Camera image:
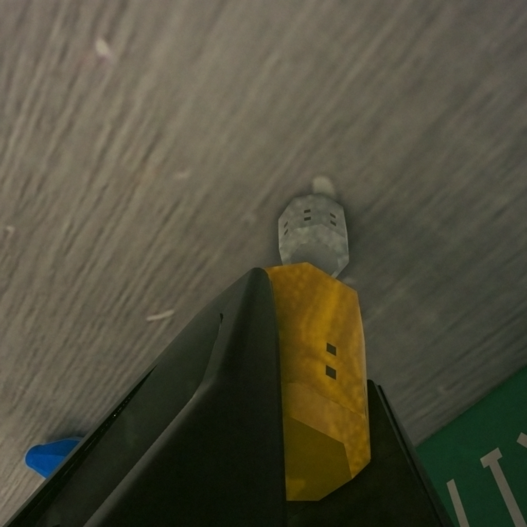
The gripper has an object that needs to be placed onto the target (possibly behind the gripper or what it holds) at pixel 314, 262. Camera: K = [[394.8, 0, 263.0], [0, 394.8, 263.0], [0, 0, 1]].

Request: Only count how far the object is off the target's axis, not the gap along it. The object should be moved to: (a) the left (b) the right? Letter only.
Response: b
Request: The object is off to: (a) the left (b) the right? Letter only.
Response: a
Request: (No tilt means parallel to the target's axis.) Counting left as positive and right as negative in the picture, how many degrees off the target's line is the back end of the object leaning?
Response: 2.6°
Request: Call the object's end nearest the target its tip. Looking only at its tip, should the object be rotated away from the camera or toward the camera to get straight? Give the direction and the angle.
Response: Away from the camera, 2.5°
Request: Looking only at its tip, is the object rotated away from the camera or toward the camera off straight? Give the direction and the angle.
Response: Toward the camera, 2.5°
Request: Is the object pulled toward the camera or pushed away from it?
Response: pushed
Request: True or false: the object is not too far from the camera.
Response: False
